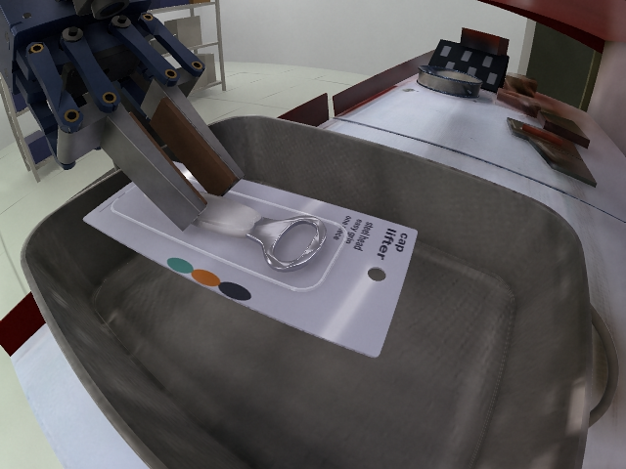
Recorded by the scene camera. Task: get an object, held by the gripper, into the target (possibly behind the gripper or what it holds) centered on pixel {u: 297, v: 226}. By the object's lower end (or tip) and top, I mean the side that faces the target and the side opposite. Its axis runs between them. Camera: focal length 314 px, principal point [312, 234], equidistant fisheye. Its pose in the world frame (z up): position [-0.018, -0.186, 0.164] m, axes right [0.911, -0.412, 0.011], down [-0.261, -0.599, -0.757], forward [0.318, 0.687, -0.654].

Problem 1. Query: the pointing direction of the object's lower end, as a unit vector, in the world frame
[-0.02, 0.02, -1.00]

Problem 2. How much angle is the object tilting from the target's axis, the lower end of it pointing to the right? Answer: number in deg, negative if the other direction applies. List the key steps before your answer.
Lower end at [229, 224]
10 mm back along its center line: [226, 206]
If it were straight, that would be at [225, 206]
The difference has a component of 0.6 px to the right
At about 2.23 px/mm, that's 0.6 / 2.23 = 0.3 mm
Its top leans asin(0.3 / 10) = 2° that way, so its lower end points to the left
So: -2

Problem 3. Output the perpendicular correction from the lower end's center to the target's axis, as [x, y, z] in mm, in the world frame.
[32.1, -3.6, 0.0]

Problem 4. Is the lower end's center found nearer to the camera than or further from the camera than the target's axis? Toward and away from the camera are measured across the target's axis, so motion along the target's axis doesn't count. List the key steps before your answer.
Lower end at [229, 224], target at [297, 226]
Gap along the axis ≈ 9.3 mm
Pushed straight in, it lands at [232, 239]
Its miss has a component of 5.2 px nearer to the camera
Scale that way ≈ 1.33 px/mm
Offset = 5.2 / 1.33 = 3.9 mm
So: nearer

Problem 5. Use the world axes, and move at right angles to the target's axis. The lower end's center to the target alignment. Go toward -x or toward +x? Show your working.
Move to the right ≈ 32.0 mm, along [0.97, -0.23, 0.00]
Move further from the camera ≈ 3.9 mm, along [0.23, 0.97, 0.00]
x: 32.0 × 0.97 + 3.9 × 0.23 = 31.9 mm
So: +x

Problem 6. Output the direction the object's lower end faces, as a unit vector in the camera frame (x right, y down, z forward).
[-0.04, 0.75, 0.66]

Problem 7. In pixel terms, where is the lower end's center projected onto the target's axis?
[296, 211]
